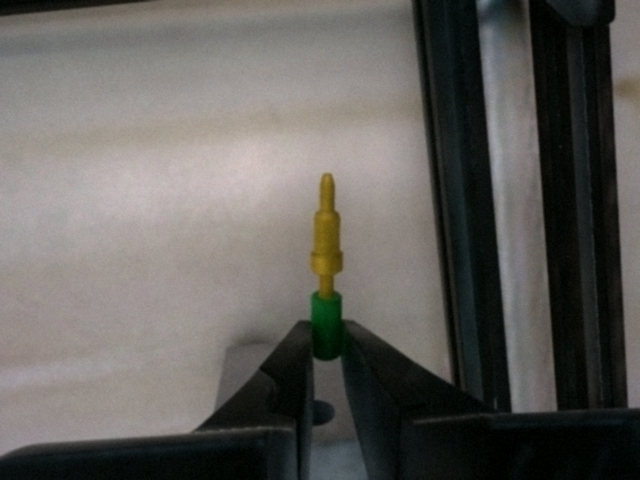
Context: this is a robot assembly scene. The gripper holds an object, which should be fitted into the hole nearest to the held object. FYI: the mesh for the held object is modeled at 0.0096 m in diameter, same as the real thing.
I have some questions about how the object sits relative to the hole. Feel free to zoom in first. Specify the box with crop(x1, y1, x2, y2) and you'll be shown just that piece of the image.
crop(210, 200, 440, 430)
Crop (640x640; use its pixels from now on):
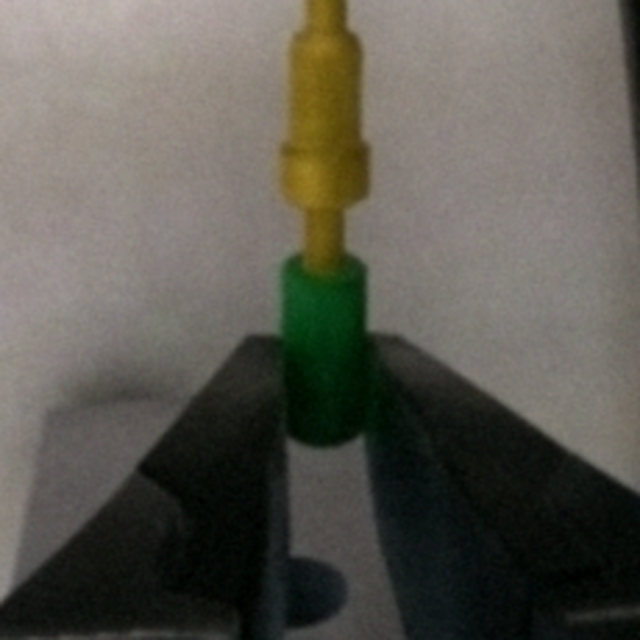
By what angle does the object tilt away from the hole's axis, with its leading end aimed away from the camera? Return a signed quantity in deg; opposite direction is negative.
12.0
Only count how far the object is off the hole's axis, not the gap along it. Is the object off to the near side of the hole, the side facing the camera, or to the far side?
far
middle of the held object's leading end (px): (322, 425)
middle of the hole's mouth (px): (287, 590)
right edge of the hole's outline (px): (350, 589)
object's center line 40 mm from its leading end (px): (325, 85)
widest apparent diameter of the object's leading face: 84 px
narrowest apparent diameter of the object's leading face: 51 px
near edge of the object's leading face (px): (323, 452)
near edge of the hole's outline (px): (287, 629)
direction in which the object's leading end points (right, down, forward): [0.00, 0.96, 0.29]
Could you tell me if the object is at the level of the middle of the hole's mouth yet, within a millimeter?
no
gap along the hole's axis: 18 mm
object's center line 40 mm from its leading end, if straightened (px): (318, 73)
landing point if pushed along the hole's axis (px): (324, 573)
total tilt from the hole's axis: 12.1°
